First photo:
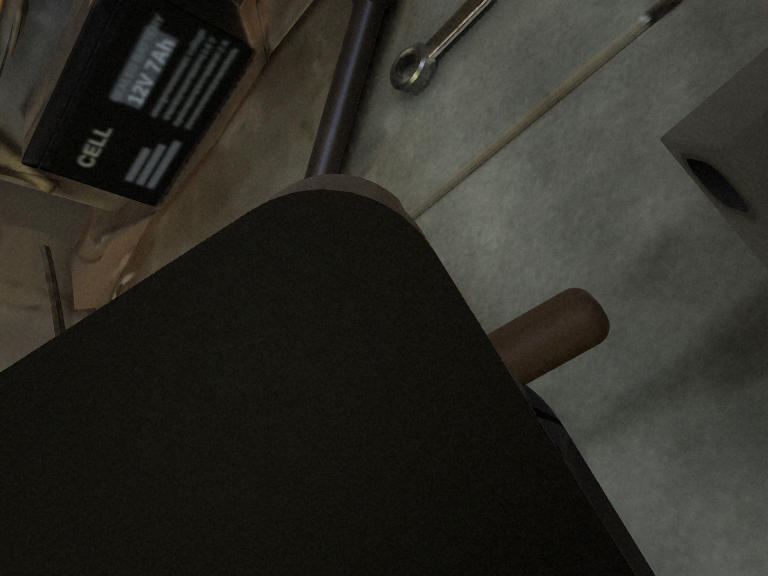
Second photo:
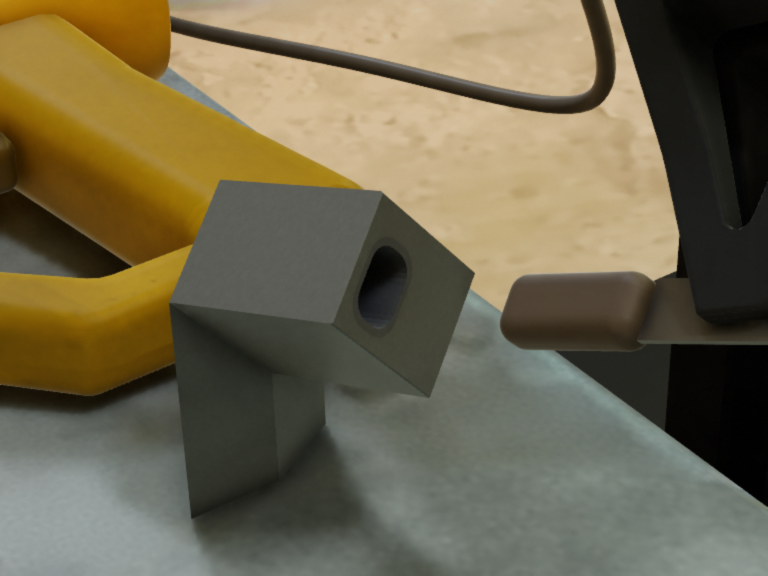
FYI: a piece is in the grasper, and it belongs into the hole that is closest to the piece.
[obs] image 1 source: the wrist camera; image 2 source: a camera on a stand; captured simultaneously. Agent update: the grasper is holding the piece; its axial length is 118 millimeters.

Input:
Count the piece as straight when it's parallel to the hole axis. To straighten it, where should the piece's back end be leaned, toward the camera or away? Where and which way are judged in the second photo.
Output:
It should be leaned away from the camera.
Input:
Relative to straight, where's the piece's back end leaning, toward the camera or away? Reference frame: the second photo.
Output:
It's leaning toward the camera.
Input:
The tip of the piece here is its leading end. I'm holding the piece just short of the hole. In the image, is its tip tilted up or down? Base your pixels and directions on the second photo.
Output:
Down
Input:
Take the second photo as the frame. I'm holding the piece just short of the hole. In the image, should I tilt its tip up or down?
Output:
Up
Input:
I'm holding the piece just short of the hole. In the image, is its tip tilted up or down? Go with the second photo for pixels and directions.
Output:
Down
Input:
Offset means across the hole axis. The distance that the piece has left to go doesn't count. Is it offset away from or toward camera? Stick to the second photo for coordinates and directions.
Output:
Away
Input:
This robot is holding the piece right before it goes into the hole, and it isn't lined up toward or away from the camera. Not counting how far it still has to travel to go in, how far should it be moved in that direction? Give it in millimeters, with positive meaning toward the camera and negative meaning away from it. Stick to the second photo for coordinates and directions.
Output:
+3.8 mm
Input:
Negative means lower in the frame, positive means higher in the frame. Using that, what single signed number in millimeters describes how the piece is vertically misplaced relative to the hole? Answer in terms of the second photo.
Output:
-1.9 mm
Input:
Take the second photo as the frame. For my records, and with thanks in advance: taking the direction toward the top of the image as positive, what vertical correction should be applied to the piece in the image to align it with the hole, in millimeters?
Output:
+1.9 mm
